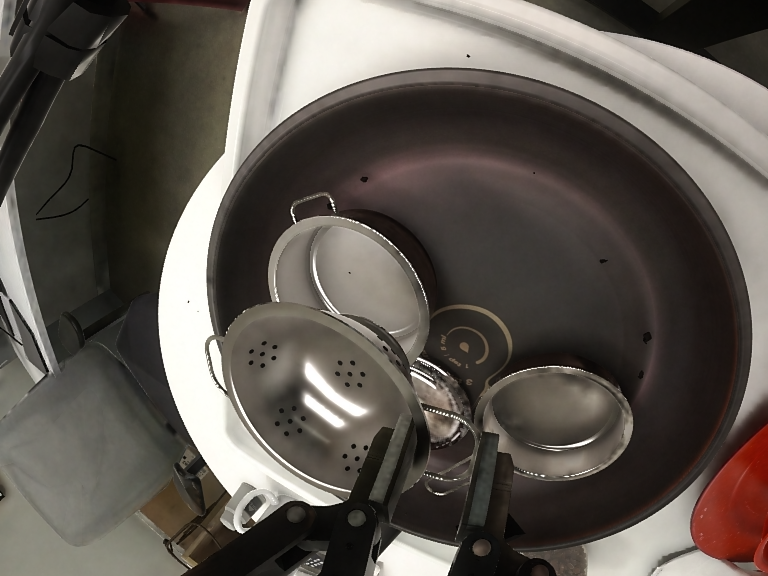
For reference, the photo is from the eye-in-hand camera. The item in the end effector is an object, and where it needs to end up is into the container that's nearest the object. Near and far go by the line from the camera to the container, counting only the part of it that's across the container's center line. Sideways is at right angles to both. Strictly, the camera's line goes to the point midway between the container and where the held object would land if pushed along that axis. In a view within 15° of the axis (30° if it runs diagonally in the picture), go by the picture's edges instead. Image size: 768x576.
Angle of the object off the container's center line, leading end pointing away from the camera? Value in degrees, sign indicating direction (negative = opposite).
5
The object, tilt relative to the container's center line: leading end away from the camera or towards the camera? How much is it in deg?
away, 5°
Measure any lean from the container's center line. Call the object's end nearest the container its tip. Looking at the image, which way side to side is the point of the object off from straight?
Right
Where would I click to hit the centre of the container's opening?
(340, 305)
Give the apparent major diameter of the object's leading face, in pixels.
116 px
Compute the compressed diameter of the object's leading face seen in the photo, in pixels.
85 px
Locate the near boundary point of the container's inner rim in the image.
(385, 249)
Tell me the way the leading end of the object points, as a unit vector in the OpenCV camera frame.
[0.40, -0.35, 0.85]
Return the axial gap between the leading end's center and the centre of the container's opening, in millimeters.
28.6 mm
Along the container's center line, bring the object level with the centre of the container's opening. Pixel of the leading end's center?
(380, 335)
